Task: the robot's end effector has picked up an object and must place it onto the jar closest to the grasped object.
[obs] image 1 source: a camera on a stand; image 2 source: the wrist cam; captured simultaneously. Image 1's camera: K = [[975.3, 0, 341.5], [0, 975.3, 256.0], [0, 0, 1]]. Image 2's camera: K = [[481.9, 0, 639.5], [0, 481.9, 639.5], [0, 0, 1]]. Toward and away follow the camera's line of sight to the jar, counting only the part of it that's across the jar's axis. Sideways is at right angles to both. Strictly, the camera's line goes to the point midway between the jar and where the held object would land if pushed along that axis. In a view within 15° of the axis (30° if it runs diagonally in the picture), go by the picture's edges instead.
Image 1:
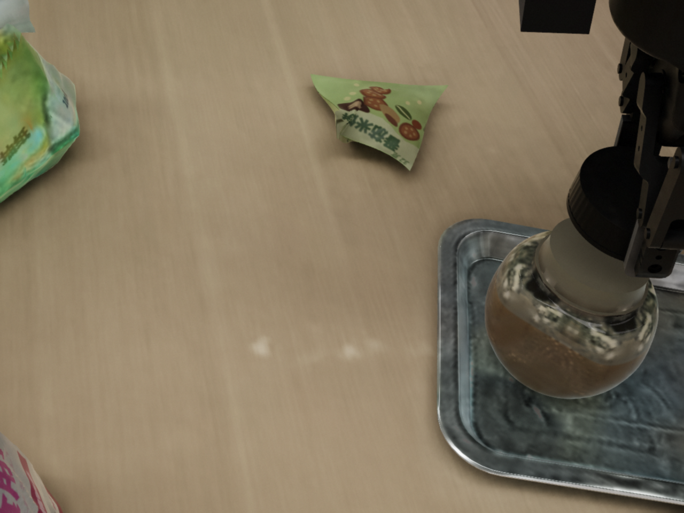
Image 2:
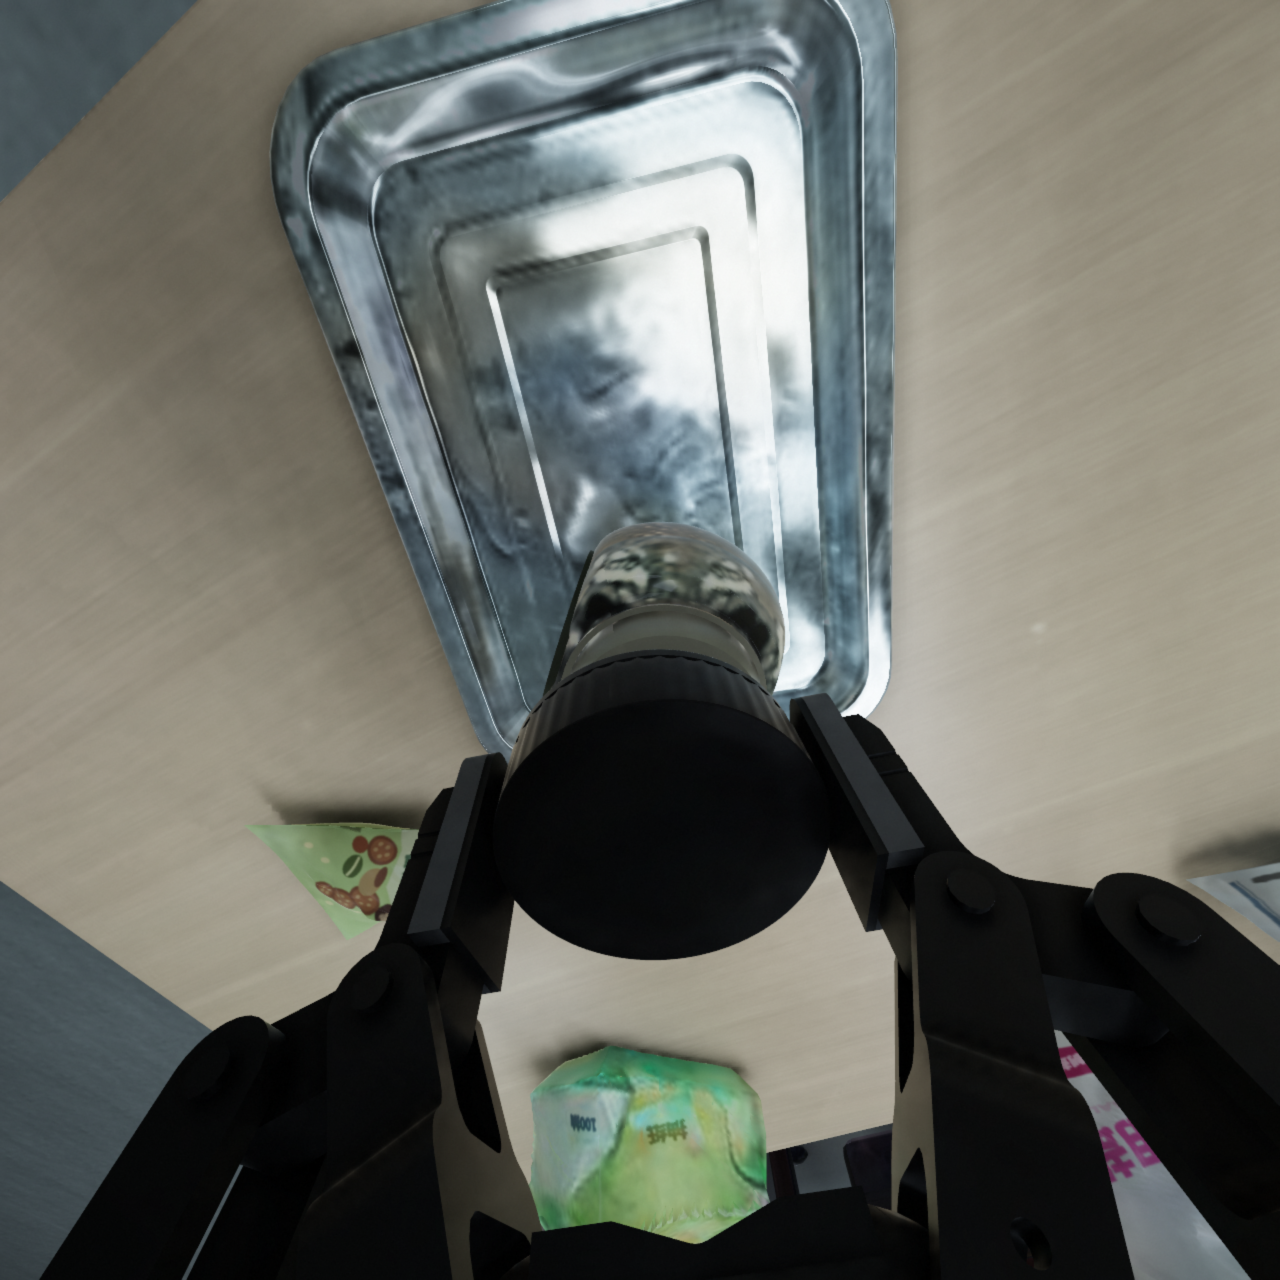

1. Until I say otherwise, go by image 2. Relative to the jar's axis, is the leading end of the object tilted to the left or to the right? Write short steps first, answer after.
Leading end at (655, 779)
10 mm back along its center line: (658, 811)
If it were straight, that would be at (656, 811)
The difference has a component of 2.8 px to the right
At about 4.93 px/mm, that's 2.8 / 4.93 = 0.6 mm
Its tail end leans asin(0.6 / 10) = 3° that way, so its leading end points to the left
So: Left
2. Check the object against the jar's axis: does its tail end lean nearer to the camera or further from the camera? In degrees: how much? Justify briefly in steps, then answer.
If it were straight, the object would be seen about 39° from end-on
It's seen about 39° from end-on
Its tail end leans 39 - 39 = 0°
So: 0°
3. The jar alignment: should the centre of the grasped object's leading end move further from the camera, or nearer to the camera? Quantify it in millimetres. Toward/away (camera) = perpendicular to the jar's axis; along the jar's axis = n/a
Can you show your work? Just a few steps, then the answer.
Image 2: leading end at (655, 779), jar at (664, 728)
Image 1: leading end at (626, 216), jar at (600, 253)
Let g be the gap along the axis, d the offset away from image 2's camera, and s the offset to the right in image 2
s ≈ -2.6 mm
In image 2 it looks 11.0 mm out along the axis: 0.55 g + 0.84 d + 0.01 s = 11.0
In image 1 it looks 22.3 mm out along the axis: 0.77 g - 0.19 d - 0.62 s = 22.3
Solving: g = 25.9 mm, d = -3.8 mm
So: Further, 3.8 mm
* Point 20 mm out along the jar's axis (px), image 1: (615, 226)
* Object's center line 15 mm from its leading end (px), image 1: (638, 196)
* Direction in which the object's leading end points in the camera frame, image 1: [-0.16, 0.64, 0.75]
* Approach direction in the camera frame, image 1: [-0.17, 0.68, 0.71]
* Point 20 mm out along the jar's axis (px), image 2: (666, 775)
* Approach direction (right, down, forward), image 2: [0.02, -0.39, 0.92]
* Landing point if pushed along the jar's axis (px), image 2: (654, 716)
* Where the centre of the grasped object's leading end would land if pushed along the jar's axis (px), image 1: (607, 251)
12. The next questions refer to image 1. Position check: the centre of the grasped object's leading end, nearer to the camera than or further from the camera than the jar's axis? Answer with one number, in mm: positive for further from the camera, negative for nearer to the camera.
3.6
